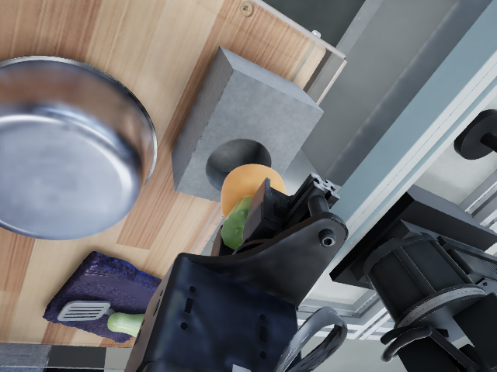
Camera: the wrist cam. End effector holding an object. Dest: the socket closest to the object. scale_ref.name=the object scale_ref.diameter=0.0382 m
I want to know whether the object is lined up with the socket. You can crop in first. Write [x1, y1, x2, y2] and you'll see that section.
[160, 70, 320, 230]
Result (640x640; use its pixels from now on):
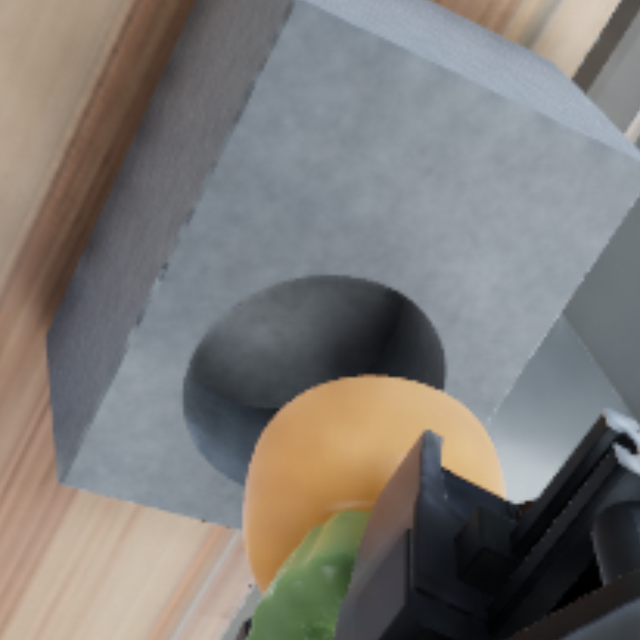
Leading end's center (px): [374, 479]
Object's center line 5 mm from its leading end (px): [374, 497]
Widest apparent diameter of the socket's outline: 268 px
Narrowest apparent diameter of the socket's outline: 215 px
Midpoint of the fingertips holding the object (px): [382, 581]
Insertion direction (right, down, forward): [-0.23, -0.60, 0.77]

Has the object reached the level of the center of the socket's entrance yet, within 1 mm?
No
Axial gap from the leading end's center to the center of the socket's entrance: 22 mm
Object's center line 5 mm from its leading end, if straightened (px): [382, 500]
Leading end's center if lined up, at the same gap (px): [347, 473]
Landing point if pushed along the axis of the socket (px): [342, 397]

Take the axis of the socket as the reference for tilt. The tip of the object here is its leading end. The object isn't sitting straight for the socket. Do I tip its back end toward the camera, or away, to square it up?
Away

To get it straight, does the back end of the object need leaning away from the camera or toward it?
Away from the camera

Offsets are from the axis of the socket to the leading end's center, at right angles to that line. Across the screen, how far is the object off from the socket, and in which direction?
3 mm to the right

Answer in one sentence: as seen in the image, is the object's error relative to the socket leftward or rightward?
Its error is rightward.

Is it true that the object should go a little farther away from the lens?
No

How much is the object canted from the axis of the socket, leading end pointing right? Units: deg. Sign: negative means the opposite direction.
11.4

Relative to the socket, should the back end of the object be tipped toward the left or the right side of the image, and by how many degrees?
Toward the right side, 11.4 degrees
